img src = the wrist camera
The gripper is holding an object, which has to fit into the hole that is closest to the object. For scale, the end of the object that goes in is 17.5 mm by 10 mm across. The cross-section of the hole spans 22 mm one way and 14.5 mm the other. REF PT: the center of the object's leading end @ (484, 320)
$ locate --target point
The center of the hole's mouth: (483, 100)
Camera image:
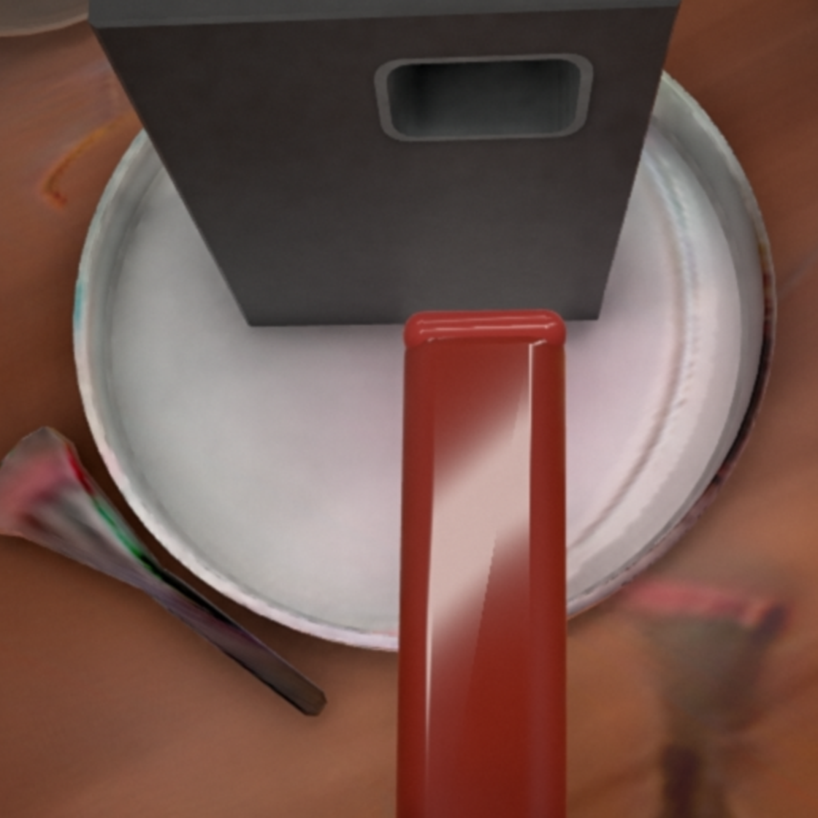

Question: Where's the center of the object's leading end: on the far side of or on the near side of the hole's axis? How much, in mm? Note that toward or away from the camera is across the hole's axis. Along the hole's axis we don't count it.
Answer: 2.4 mm to the near side
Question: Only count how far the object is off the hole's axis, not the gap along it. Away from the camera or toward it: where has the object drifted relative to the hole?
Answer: Toward it
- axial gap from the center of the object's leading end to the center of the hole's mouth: 28.4 mm
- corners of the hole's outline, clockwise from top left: (383, 64), (583, 57), (573, 132), (393, 137)
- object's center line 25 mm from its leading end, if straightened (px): (486, 543)
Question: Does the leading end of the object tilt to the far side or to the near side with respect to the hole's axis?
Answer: near side
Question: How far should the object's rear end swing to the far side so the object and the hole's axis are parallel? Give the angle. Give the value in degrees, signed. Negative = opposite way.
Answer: -3
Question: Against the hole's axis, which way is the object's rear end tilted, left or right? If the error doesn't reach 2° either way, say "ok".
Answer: ok
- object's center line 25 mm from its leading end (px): (483, 546)
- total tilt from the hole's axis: 3°
